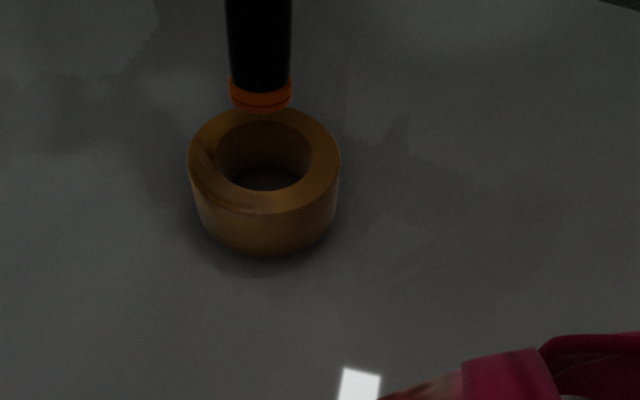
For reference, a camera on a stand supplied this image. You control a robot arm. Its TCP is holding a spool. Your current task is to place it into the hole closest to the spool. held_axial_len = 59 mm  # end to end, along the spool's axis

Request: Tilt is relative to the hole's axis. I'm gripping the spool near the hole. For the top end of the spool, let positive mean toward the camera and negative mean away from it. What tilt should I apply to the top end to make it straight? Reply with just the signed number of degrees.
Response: 6

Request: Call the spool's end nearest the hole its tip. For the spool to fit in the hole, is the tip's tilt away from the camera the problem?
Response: No

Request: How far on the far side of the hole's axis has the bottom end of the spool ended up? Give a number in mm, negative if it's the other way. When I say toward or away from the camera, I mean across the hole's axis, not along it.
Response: 13

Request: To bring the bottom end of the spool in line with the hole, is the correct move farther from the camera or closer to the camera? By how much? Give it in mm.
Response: 13 mm closer
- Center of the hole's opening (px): x=264, y=153
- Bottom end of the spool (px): x=260, y=97
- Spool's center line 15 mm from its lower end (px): x=259, y=48
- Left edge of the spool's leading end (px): x=229, y=97
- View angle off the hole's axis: 45 deg
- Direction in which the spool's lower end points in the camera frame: [-0.06, 0.71, 0.70]

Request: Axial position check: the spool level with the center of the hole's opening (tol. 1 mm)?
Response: No
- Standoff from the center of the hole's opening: 10 mm
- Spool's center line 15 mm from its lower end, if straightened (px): x=257, y=51
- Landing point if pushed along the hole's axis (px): x=262, y=123
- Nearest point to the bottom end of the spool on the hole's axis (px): x=262, y=127
